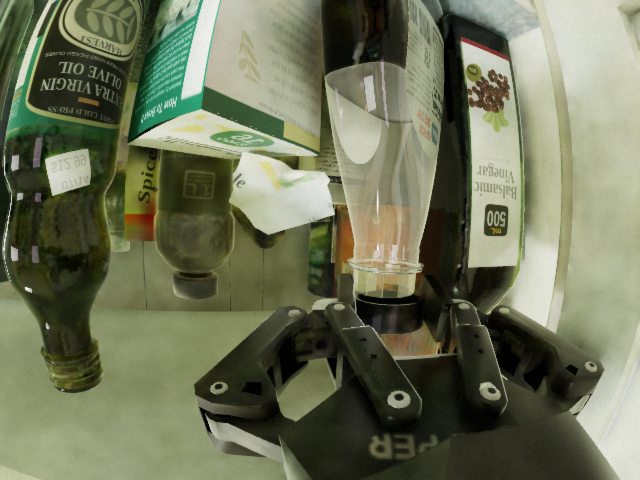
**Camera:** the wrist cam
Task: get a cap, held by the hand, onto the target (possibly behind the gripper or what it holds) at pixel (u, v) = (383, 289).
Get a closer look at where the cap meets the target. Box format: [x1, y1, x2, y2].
[330, 240, 460, 370]
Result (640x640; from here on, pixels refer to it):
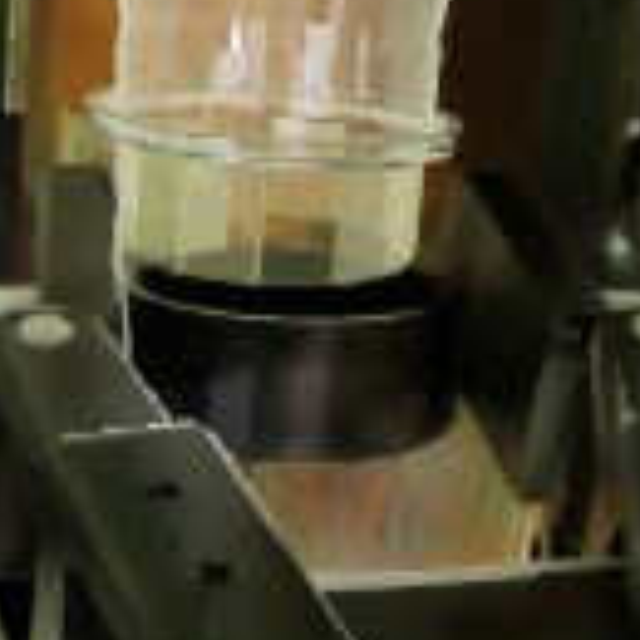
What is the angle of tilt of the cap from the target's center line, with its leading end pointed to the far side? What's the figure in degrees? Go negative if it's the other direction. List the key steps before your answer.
Leading end at [290, 278]
10 mm back along its center line: [285, 366]
If it were straight, that would be at [281, 364]
The difference has a component of 1.4 px to the near side
At about 2.86 px/mm, that's 1.4 / 2.86 = 0.5 mm
Its rear end leans asin(0.5 / 10) = 3° that way, so its leading end points to the far side
=> 3
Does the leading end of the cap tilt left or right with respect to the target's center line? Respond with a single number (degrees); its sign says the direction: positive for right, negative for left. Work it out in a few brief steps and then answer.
Leading end at [290, 278]
10 mm back along its center line: [285, 366]
If it were straight, that would be at [281, 364]
The difference has a component of 4.6 px right
At about 8.92 px/mm, that's 4.6 / 8.92 = 0.5 mm
Its rear end leans asin(0.5 / 10) = 3° that way, so its leading end points left
=> -3
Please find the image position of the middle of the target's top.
[262, 245]
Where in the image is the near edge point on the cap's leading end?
[287, 321]
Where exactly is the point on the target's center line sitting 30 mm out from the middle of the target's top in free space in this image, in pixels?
[236, 496]
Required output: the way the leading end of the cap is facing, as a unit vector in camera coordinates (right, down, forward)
[0.01, -1.00, -0.03]
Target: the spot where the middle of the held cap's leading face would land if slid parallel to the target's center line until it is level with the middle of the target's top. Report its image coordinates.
[293, 248]
